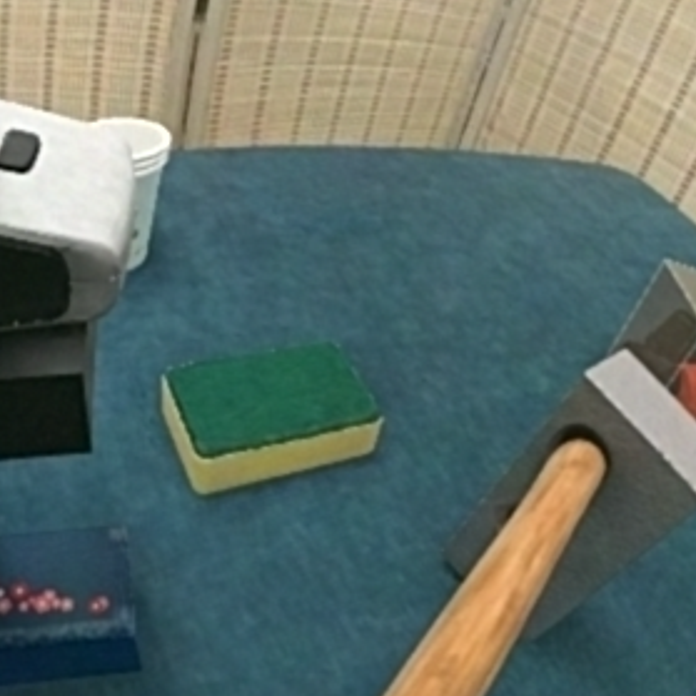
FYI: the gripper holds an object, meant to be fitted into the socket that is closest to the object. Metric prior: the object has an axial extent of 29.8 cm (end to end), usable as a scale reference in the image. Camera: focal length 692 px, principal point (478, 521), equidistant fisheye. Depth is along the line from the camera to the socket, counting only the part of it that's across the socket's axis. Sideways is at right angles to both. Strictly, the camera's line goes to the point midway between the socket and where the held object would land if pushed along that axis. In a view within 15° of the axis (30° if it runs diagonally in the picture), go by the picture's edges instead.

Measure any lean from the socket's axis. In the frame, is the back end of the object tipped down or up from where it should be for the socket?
down

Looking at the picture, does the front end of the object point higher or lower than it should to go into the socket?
higher

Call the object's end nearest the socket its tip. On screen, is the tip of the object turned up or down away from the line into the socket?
up

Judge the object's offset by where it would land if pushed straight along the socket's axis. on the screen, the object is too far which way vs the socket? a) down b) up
a

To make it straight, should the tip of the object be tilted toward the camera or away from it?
The tip should be tilted 14° toward the camera.

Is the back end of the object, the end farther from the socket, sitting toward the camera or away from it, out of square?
Toward the camera

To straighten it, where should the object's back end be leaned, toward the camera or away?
It should be leaned away from the camera.
